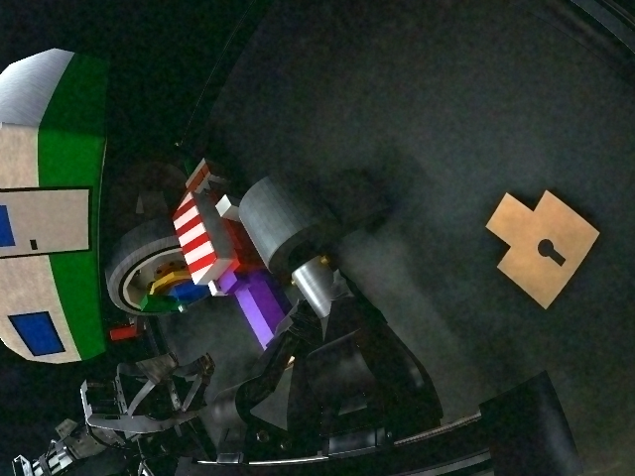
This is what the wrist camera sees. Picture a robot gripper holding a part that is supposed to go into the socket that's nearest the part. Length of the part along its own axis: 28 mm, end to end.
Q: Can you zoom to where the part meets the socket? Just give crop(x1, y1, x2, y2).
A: crop(240, 200, 350, 310)
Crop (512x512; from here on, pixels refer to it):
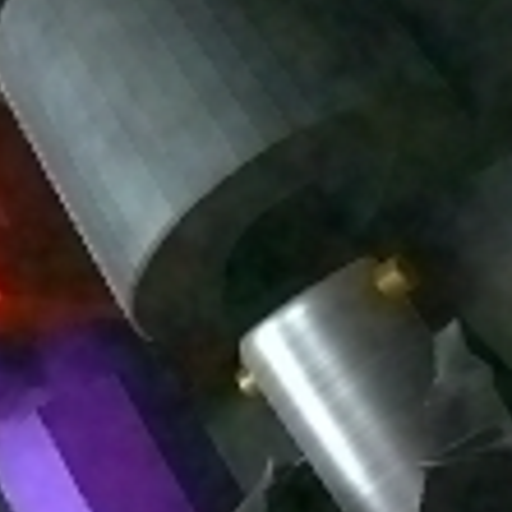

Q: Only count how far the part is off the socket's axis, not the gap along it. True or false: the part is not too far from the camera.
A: True

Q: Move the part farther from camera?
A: Yes

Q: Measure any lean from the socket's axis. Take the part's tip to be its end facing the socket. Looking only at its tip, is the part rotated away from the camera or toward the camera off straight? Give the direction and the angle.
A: Toward the camera, 15°

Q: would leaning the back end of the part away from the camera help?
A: no

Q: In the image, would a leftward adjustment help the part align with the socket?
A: No
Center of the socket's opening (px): (306, 229)
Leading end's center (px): (305, 300)
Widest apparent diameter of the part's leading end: 168 px
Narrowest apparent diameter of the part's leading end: 17 px
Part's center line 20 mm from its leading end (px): (403, 447)
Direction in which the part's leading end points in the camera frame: [-0.55, -0.82, 0.16]
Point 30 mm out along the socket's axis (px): (446, 437)
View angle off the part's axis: 84°

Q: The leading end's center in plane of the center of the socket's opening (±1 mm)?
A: No
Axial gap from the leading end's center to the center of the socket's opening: 8 mm
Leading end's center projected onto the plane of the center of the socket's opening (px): (269, 244)
